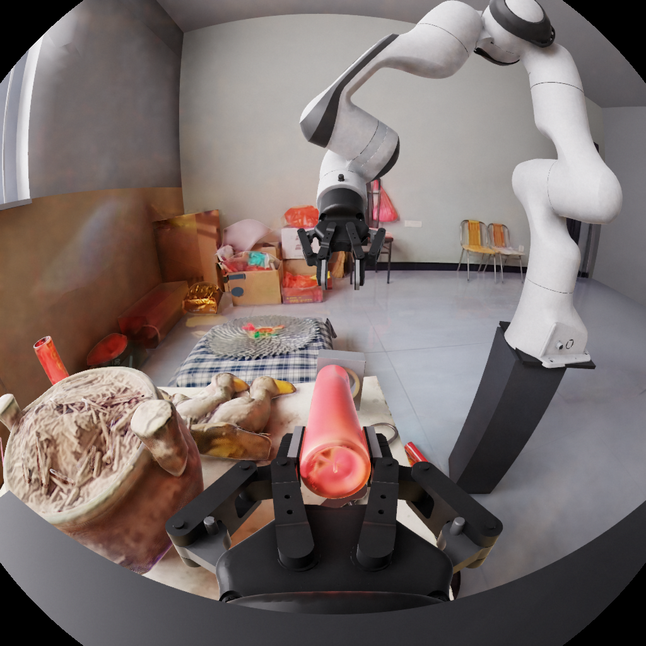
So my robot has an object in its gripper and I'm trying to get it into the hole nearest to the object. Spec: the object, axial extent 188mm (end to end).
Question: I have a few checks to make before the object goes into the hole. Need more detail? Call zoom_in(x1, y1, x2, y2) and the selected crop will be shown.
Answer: zoom_in(270, 340, 390, 460)
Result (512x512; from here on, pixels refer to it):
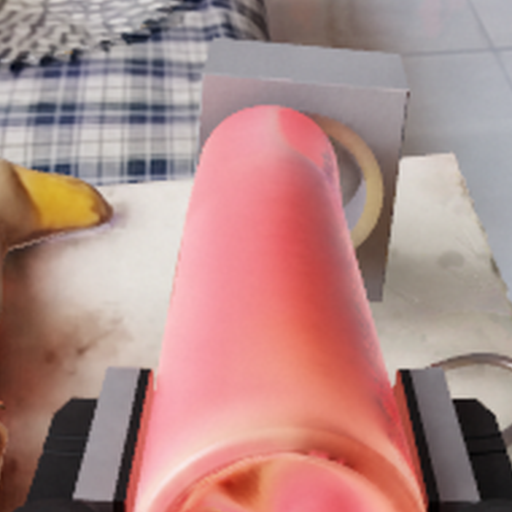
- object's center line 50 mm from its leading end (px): [271, 224]

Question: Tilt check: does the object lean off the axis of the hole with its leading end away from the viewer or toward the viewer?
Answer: away

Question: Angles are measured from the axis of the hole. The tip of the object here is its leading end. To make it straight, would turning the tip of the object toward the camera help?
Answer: Yes
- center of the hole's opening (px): [294, 192]

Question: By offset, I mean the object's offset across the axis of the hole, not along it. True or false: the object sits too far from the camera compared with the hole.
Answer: False
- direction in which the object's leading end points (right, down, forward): [0.02, -0.05, 1.00]
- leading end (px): [268, 170]
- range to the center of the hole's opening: 33.0 cm

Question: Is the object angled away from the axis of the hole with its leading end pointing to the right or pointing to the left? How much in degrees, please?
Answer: left, 3 degrees
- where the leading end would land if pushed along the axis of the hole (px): [269, 164]
